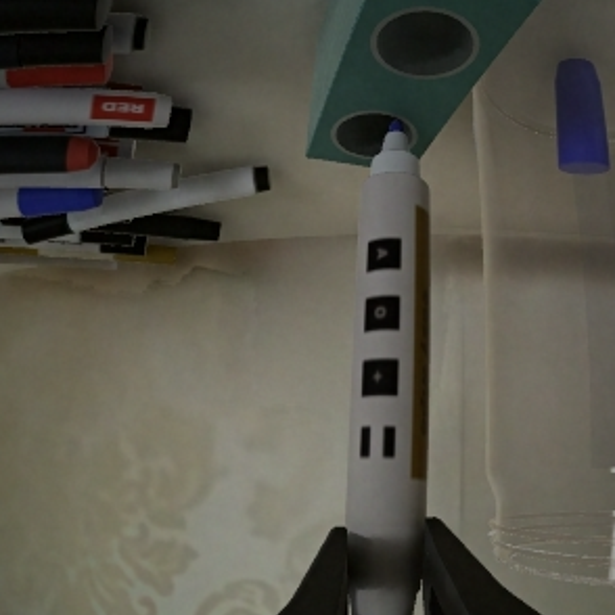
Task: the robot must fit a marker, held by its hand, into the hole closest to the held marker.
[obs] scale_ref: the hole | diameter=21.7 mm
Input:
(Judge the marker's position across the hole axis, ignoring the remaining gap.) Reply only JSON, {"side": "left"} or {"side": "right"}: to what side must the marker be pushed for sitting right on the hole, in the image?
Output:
{"side": "left"}
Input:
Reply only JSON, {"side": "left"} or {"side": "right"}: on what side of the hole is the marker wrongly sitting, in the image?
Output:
{"side": "right"}
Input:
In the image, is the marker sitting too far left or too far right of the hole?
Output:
Right
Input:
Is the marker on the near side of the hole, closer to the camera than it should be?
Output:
Yes
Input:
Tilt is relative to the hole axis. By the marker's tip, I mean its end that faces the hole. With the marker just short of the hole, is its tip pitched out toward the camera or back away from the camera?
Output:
Back away from the camera
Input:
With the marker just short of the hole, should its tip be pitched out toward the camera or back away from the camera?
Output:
Out toward the camera
